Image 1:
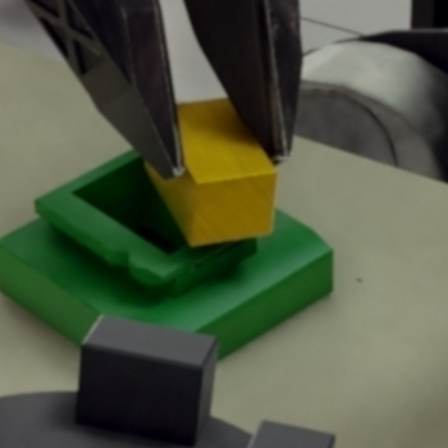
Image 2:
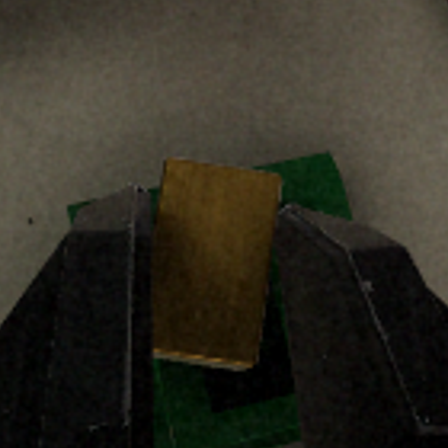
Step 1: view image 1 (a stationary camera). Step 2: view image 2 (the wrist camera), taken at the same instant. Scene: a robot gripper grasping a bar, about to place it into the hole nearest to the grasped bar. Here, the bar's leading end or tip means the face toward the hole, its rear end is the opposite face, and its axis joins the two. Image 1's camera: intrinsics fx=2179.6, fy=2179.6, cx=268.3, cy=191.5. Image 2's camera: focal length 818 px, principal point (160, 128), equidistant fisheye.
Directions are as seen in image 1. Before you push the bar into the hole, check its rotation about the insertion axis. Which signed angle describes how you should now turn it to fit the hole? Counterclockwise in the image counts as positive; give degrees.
+22.4°
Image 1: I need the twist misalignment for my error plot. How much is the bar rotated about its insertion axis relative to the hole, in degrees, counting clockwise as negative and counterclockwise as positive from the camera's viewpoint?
-22.4°
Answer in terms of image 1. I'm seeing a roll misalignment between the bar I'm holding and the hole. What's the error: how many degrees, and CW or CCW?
22.4° CW
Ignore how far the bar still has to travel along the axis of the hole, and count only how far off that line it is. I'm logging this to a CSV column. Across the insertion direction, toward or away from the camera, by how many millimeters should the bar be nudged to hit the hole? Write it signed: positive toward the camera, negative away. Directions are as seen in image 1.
-2.7
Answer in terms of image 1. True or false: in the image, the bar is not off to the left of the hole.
True
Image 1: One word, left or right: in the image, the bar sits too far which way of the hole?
right
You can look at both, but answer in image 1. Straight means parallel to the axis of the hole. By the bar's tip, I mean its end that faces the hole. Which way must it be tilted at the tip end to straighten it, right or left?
right
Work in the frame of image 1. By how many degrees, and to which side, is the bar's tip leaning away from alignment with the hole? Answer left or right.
6.1 degrees, left
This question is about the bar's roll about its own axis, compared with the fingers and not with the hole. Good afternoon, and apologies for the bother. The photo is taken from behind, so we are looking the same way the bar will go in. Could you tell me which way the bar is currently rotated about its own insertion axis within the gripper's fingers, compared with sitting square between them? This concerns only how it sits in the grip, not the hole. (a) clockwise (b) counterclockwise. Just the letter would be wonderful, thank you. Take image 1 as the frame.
a
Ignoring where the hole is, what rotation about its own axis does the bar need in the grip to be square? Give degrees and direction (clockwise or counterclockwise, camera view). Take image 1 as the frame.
9.2° counterclockwise
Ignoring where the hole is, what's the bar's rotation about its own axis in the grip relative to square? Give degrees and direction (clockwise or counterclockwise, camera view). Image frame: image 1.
9.2° clockwise
